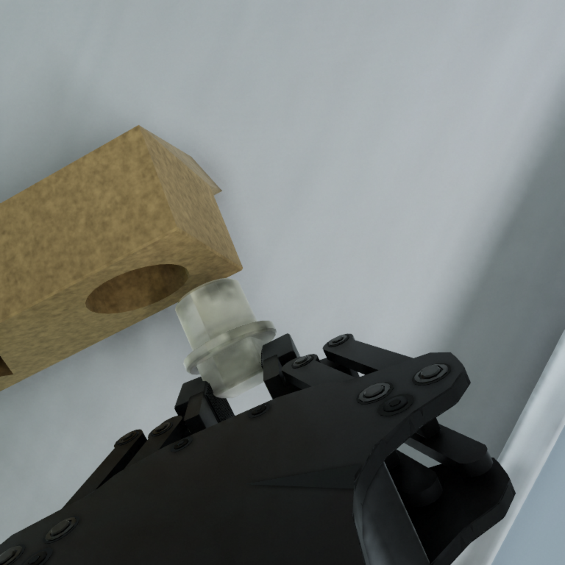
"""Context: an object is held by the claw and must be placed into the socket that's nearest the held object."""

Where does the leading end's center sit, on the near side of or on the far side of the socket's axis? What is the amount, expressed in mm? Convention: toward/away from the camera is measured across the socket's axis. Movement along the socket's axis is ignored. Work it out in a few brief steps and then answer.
Leading end at [206, 293], socket at [138, 290]
Gap along the axis ≈ 8.4 mm
Pushed straight in, it lands at [196, 268]
Its miss has a component of 1.6 px to the near side
Scale that way ≈ 1.28 px/mm
Offset = 1.6 / 1.28 = 1.2 mm
Answer: near side, 1.2 mm
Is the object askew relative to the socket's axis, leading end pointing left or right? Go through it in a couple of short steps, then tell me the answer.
Leading end at [206, 293]
20 mm back along its center line: [235, 357]
If it were straight, that would be at [230, 358]
The difference has a component of 4.4 px right
At about 3.68 px/mm, that's 4.4 / 3.68 = 1.2 mm
Its tail end leans asin(1.2 / 20) = 3° that way, so its leading end points left
Answer: left
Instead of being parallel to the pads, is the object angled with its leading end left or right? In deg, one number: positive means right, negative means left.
-2
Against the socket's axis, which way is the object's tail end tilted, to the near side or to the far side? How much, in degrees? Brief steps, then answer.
If it were straight, the object would be seen about 71° from end-on
It's seen about 72° from end-on
Its tail end leans 72 - 71 = 1° to the far side, so its leading end points to the near side
Answer: far side, 1°
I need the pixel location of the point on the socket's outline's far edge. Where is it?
[146, 306]
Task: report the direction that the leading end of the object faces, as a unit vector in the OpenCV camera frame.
[-0.43, -0.86, 0.28]
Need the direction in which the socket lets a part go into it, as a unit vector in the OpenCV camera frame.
[-0.37, -0.88, 0.30]
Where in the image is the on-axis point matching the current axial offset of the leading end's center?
[147, 316]
